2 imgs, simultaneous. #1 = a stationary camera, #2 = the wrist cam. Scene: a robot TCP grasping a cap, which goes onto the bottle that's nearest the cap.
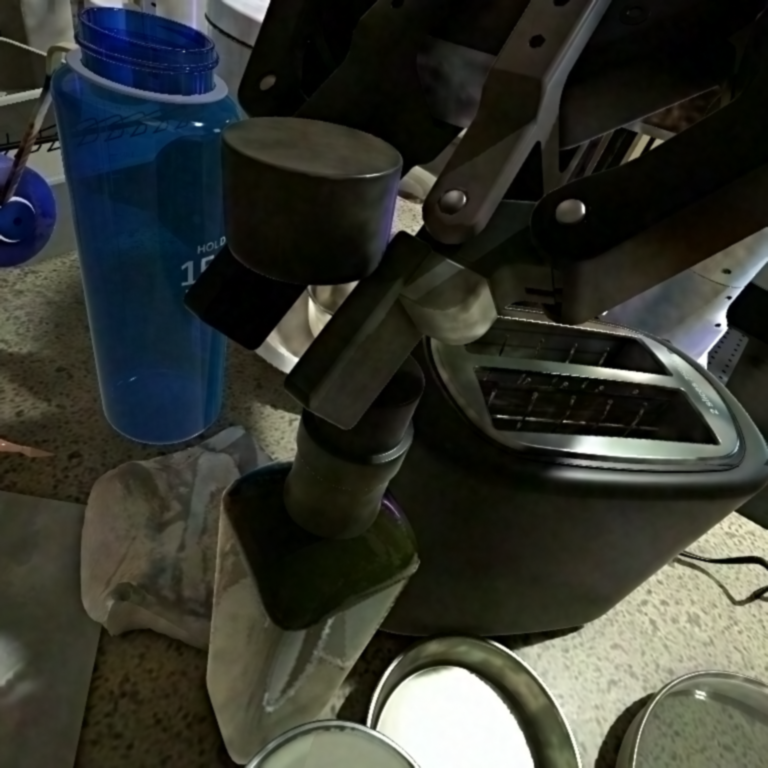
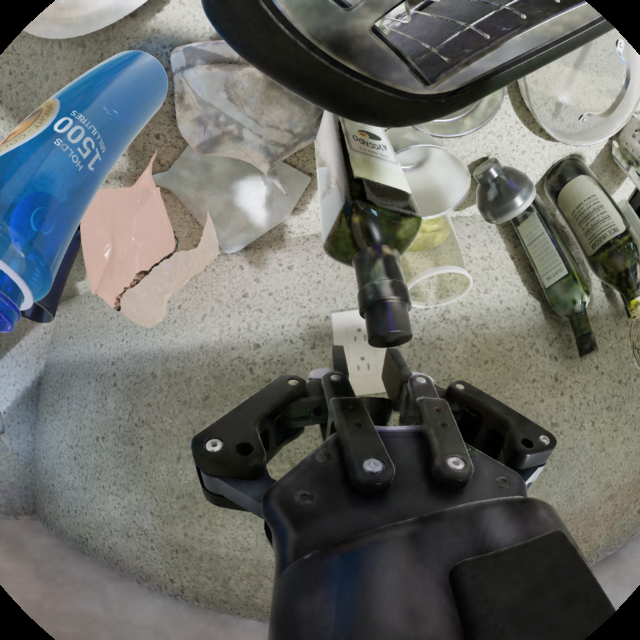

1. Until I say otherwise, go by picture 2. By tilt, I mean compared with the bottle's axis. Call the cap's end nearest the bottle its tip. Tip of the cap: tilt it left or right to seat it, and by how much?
Left by 6.7°

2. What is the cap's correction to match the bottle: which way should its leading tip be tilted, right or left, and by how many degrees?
Left, 6.7 degrees

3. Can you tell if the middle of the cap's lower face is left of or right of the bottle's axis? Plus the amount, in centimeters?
Left, 1.8 cm

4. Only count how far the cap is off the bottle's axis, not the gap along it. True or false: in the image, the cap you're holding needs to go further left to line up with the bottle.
False

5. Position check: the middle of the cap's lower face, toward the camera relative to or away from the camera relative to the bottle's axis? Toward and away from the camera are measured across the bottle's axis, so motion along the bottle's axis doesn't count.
Away

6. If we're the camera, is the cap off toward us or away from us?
away from us

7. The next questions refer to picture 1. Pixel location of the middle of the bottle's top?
x=376, y=369

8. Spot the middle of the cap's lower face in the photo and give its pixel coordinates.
x=307, y=247

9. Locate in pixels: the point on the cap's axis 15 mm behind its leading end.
x=313, y=167

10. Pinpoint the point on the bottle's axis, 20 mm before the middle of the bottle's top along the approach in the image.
x=400, y=301

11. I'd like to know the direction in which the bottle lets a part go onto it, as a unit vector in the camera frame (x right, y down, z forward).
[-0.26, 0.70, 0.66]

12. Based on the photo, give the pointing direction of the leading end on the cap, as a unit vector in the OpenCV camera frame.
[-0.16, 0.75, 0.64]

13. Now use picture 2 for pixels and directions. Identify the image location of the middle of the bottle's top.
x=390, y=340

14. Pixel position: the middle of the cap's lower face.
x=365, y=400

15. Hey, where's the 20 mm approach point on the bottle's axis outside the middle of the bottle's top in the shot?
x=395, y=376

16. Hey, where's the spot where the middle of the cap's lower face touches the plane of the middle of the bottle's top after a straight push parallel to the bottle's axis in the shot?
x=360, y=351

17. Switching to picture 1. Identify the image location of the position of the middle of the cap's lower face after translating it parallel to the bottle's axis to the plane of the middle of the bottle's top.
x=287, y=357
